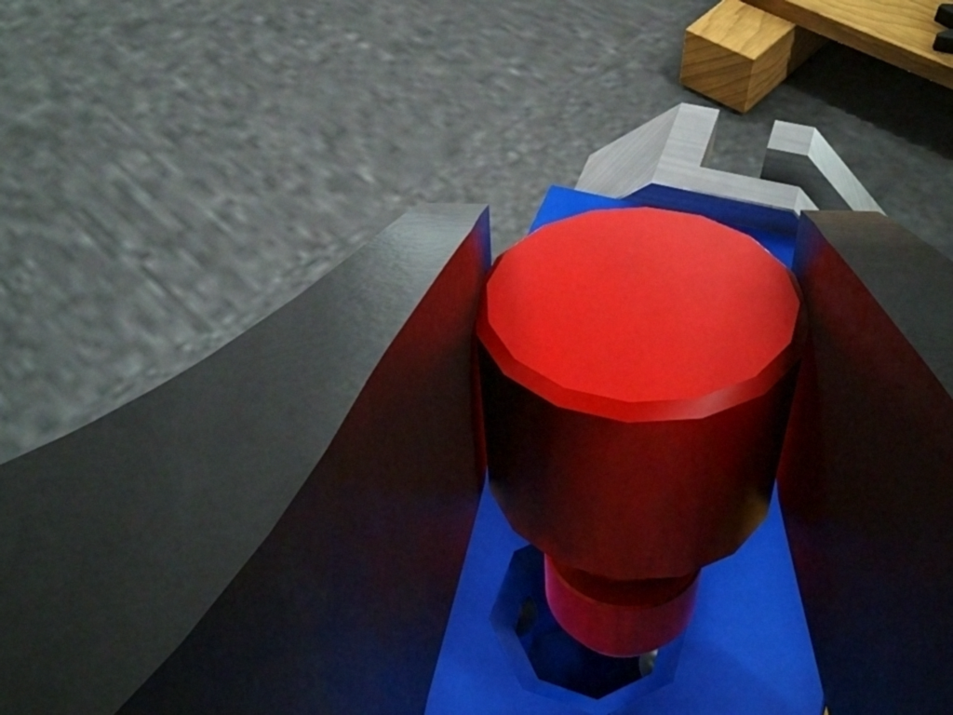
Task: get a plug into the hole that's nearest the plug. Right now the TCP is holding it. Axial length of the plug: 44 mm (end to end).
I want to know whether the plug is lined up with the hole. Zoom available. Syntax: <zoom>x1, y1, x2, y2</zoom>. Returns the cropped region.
<zoom>393, 155, 953, 715</zoom>
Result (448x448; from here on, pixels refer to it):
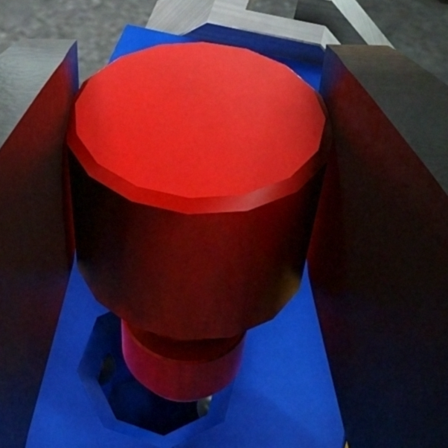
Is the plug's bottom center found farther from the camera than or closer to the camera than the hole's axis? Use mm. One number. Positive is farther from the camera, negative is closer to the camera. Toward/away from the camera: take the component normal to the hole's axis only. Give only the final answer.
-2.0
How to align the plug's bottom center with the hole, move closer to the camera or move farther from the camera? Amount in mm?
farther, 2.0 mm
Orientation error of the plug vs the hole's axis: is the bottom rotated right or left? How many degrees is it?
right, 2 degrees
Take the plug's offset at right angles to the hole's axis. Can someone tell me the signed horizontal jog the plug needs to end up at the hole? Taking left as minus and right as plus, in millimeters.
-3.1 mm
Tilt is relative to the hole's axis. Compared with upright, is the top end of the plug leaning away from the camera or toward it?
away
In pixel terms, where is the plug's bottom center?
(181, 362)
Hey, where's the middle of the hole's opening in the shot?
(158, 367)
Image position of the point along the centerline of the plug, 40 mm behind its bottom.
(195, 141)
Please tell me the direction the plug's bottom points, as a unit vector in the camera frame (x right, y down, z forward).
[0.06, 0.74, 0.67]
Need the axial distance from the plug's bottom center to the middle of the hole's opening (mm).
7.3 mm
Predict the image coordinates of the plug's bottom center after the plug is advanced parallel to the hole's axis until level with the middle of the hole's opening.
(178, 383)
